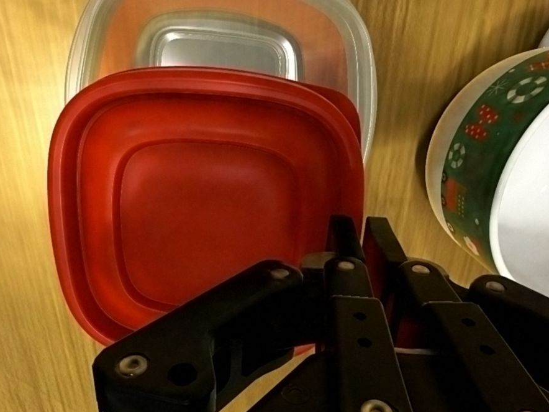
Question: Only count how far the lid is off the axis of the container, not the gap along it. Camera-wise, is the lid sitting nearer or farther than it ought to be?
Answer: farther

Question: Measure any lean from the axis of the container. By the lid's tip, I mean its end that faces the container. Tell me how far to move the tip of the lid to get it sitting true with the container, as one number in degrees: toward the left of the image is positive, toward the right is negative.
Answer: 8°

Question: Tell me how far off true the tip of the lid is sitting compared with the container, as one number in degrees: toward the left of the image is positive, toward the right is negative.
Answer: -8°

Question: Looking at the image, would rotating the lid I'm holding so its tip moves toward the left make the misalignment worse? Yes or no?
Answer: No

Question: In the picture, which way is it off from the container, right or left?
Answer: left

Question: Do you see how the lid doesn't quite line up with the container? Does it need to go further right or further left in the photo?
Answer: It needs to go further right.

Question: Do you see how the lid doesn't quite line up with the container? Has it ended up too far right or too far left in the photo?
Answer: It's ended up too far left.

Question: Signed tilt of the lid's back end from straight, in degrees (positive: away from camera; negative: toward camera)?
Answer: -5°

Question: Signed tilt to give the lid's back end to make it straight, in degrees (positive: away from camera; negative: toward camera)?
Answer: +5°
